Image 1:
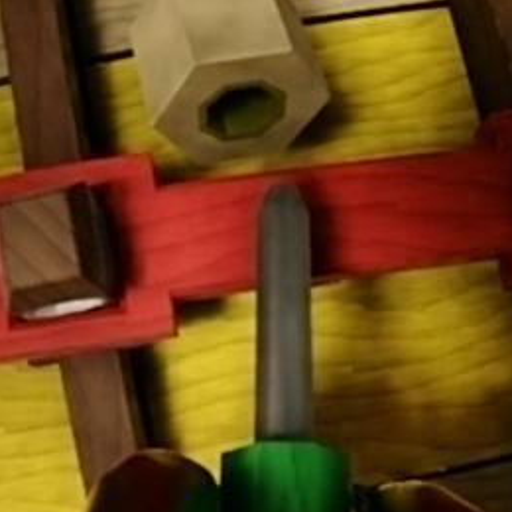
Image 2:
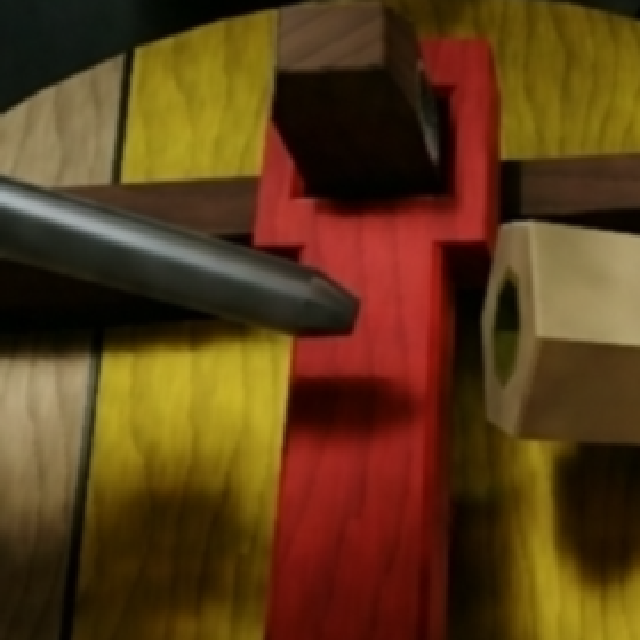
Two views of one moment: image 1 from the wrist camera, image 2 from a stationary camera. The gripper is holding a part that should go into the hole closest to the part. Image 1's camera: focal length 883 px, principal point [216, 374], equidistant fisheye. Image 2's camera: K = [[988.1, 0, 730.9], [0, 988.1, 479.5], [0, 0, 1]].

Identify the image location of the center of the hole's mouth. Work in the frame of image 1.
[242, 111]
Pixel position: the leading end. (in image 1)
[281, 188]
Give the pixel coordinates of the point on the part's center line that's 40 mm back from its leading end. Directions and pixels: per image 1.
[283, 472]
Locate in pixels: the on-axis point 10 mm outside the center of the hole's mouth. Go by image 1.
[257, 163]
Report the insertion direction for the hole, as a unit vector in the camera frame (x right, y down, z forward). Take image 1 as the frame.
[-0.21, -0.90, 0.38]
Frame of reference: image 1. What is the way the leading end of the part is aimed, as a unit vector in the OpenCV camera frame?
[0.03, -0.92, 0.38]
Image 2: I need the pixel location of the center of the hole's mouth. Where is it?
[506, 327]
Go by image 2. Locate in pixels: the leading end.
[357, 317]
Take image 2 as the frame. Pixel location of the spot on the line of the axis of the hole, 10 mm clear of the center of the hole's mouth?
[416, 319]
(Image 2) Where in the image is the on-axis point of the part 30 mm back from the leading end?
[29, 223]
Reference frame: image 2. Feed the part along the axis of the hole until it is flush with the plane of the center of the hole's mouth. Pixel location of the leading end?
[512, 331]
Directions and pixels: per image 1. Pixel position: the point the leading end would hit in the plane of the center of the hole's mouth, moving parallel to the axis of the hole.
[254, 99]
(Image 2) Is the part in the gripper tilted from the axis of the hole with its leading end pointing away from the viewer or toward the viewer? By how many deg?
toward, 7 degrees
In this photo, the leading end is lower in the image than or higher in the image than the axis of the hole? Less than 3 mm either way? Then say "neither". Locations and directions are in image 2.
neither
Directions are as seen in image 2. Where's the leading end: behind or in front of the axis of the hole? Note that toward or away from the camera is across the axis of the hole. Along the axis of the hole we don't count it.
in front
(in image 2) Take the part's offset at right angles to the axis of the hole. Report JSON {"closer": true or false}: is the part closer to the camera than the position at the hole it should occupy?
{"closer": true}
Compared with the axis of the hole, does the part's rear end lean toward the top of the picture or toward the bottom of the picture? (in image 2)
up
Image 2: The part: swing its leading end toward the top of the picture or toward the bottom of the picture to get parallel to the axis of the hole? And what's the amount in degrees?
up, 11 degrees
